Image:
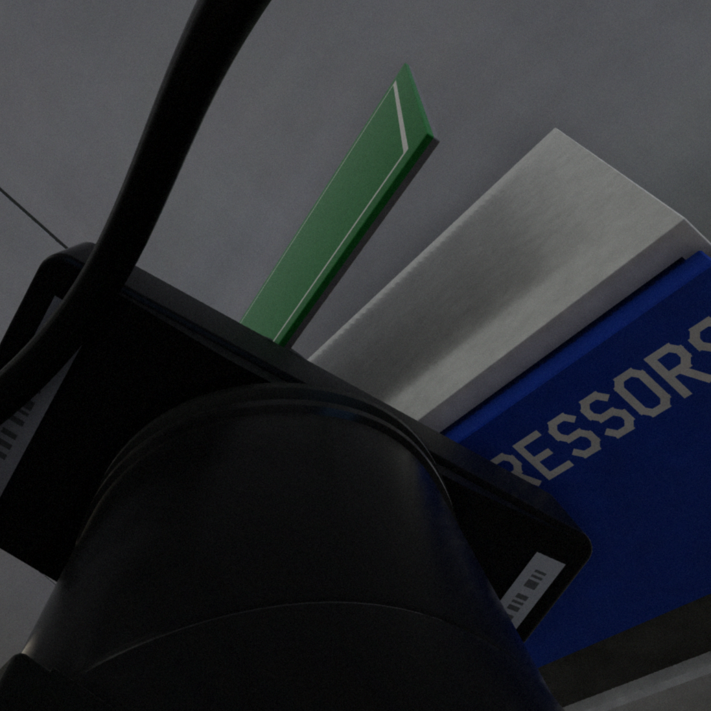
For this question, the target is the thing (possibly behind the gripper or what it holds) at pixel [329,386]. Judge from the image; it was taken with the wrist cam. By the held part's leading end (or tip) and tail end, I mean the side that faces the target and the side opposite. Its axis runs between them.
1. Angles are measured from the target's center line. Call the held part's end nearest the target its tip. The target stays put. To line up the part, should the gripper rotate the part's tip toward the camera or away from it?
Rotate the tip 4.4° toward the camera.
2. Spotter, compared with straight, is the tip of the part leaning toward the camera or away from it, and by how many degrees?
Away from the camera, 4.4°
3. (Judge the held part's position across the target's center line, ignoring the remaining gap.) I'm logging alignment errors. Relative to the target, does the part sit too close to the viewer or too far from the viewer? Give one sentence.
It sits too far from the viewer.
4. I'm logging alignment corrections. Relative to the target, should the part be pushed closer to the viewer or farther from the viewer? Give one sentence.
It should be pushed closer to the viewer.
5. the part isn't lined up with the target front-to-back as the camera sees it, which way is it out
back, away from the camera
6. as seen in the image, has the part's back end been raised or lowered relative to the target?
it's been lowered.
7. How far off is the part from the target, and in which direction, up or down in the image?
3 mm down
